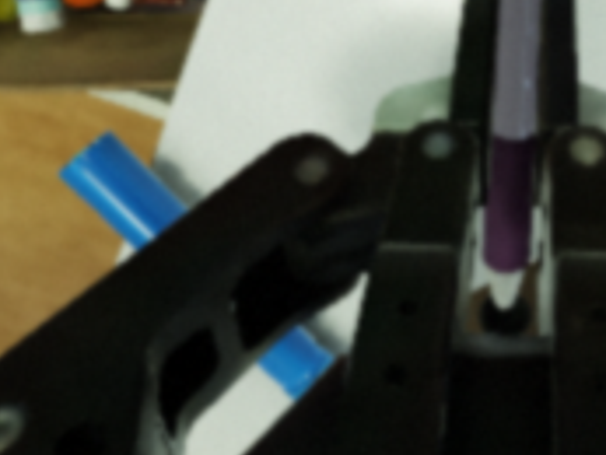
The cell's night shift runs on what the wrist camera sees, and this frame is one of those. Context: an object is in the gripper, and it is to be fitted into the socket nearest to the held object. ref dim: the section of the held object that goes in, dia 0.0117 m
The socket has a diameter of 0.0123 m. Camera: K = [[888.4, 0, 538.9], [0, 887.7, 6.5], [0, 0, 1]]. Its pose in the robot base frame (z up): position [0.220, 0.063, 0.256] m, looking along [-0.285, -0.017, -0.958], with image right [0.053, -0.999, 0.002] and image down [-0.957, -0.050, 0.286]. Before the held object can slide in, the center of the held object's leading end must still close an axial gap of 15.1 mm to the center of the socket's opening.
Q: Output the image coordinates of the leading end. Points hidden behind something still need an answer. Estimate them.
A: (503, 302)

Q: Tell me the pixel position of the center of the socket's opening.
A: (505, 315)

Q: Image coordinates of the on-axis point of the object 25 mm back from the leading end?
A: (508, 224)

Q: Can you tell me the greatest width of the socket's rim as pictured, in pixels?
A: 48

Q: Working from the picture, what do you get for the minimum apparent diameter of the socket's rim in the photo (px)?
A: 44

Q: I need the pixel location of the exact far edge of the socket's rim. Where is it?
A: (505, 293)

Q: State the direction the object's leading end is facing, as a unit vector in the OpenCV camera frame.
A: [-0.06, 0.87, 0.49]

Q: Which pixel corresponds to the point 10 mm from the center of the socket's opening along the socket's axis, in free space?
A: (505, 294)

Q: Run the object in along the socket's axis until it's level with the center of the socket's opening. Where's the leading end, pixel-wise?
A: (502, 334)

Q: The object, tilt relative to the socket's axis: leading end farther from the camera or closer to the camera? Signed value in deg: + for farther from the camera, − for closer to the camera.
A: -12.3

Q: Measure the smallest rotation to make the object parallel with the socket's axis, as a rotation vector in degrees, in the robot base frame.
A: [0, -12, 0]

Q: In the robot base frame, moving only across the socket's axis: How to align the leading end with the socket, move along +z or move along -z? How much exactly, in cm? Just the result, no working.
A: 0.5 cm -z

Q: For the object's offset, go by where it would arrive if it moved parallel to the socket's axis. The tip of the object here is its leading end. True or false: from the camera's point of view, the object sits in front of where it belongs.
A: True

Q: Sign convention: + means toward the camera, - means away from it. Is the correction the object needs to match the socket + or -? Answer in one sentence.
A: The correction is -.

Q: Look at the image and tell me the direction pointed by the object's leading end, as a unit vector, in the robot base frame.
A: [-0.98, 0.01, -0.22]

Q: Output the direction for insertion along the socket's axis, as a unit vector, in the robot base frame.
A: [-0.91, 0.00, -0.42]
